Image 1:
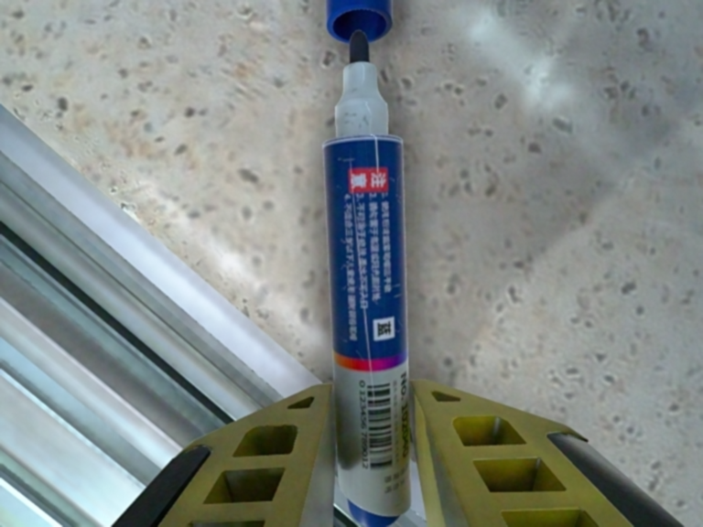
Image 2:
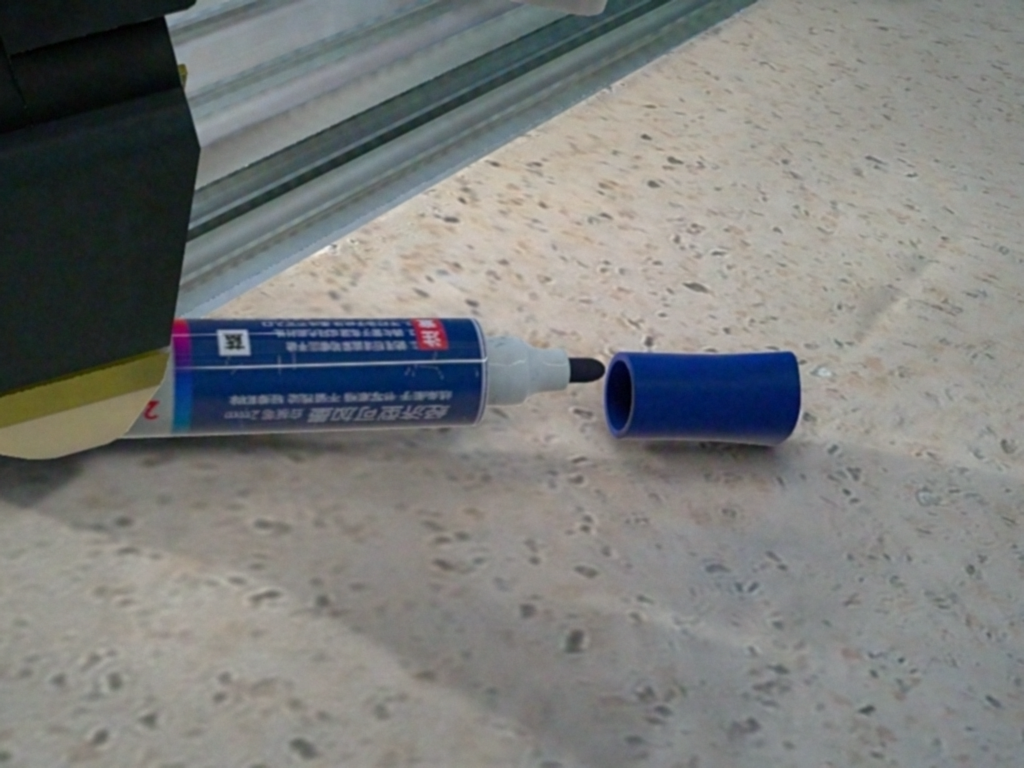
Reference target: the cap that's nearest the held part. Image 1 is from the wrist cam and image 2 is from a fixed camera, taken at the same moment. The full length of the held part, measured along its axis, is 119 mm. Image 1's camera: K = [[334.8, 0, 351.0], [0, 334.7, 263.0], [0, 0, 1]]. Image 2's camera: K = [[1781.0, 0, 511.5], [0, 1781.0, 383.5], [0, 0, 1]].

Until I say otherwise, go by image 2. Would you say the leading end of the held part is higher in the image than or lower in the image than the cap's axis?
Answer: higher
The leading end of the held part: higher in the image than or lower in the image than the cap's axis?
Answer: higher
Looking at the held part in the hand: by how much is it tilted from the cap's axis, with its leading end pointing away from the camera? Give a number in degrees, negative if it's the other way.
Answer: -1
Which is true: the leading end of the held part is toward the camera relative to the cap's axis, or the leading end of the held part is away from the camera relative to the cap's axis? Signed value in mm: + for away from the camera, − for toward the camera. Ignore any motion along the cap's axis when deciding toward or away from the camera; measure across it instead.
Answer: -2.5
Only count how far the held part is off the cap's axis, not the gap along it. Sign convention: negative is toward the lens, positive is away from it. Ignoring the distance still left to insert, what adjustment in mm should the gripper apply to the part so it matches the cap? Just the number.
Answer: 2.5
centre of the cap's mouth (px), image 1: (359, 26)
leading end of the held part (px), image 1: (358, 30)
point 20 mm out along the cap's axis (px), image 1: (361, 115)
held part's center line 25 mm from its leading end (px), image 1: (362, 148)
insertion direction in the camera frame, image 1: [-0.03, -0.99, -0.11]
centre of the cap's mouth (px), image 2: (618, 395)
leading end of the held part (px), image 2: (605, 369)
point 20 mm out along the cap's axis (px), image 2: (510, 392)
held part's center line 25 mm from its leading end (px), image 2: (467, 372)
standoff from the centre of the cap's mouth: 3.6 mm
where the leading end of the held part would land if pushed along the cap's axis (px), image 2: (624, 370)
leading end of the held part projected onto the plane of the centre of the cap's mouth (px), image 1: (357, 13)
